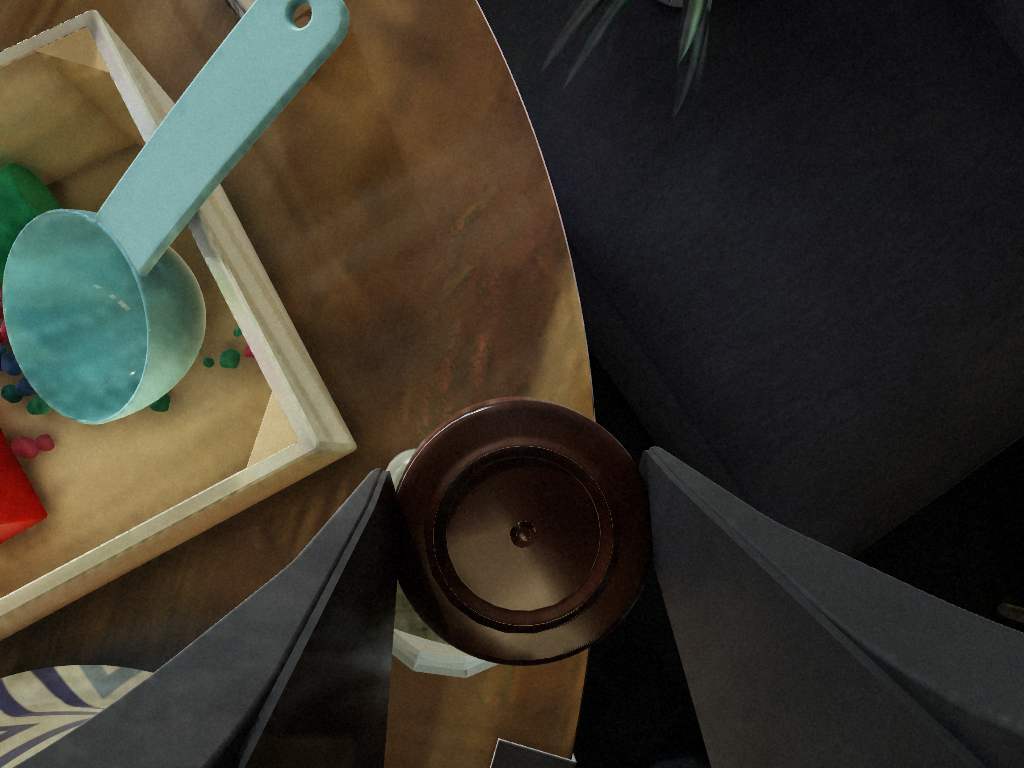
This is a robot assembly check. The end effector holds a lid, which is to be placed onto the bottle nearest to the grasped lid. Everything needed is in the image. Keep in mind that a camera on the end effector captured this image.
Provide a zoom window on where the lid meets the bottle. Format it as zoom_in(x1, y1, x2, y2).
zoom_in(120, 168, 720, 768)
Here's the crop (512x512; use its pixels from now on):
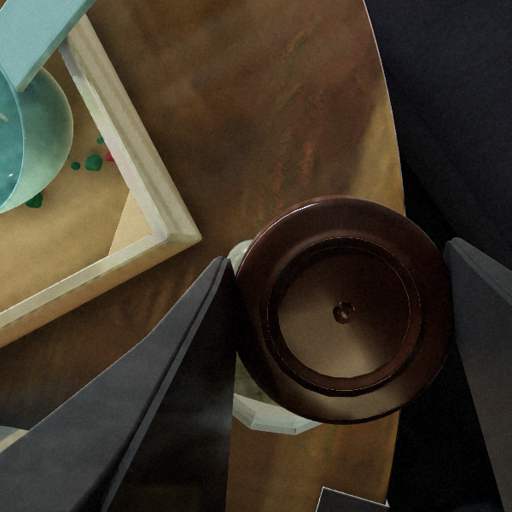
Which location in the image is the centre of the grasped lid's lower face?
[340, 300]
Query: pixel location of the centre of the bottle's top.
[285, 347]
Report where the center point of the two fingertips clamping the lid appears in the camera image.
[334, 261]
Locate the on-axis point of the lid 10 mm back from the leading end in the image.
[343, 310]
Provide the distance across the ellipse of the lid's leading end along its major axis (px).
210 px
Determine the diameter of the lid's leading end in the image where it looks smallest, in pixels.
208 px
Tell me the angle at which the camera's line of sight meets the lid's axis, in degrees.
12°
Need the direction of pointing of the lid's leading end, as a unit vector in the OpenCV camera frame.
[-0.05, -0.02, 1.00]
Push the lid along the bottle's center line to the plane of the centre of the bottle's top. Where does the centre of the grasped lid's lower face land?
[336, 295]
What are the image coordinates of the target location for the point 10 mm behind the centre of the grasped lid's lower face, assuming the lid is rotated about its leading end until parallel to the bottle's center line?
[343, 304]
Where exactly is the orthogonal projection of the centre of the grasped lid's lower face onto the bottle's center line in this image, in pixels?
[284, 355]
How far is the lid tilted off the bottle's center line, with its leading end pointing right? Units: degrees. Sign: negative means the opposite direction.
0
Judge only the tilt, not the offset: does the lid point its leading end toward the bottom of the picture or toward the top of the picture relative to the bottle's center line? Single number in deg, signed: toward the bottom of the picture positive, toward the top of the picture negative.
-7
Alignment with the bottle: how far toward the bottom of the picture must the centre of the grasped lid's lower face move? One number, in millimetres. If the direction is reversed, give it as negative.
+11.4
